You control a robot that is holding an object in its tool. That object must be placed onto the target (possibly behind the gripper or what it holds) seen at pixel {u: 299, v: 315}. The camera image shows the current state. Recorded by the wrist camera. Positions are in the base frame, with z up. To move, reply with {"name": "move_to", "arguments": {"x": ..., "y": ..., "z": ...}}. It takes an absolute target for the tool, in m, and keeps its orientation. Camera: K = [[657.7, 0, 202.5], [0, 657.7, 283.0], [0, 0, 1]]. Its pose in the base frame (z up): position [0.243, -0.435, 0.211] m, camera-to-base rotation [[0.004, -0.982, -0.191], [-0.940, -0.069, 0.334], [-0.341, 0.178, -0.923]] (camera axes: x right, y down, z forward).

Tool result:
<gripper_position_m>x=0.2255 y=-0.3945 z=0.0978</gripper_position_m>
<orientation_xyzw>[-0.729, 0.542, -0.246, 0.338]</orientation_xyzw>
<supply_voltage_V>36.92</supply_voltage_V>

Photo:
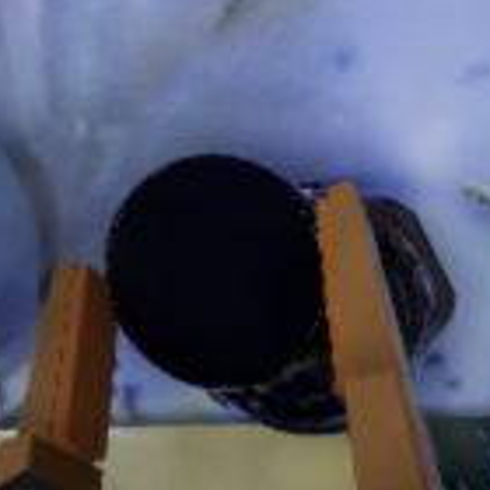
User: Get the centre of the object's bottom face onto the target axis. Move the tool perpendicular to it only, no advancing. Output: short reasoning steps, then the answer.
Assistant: Now at x=0.2255 y=-0.3945 z=0.0978
Move by x=-0.0086 y=-0.0145 z=0.0000
x: 0.2255 - 0.0086 = 0.2169
y: -0.3945 - 0.0145 = -0.4090
z: 0.0978 + 0.0000 = 0.0978
Answer: {"name": "move_to", "arguments": {"x": 0.2169, "y": -0.4090, "z": 0.0978}}
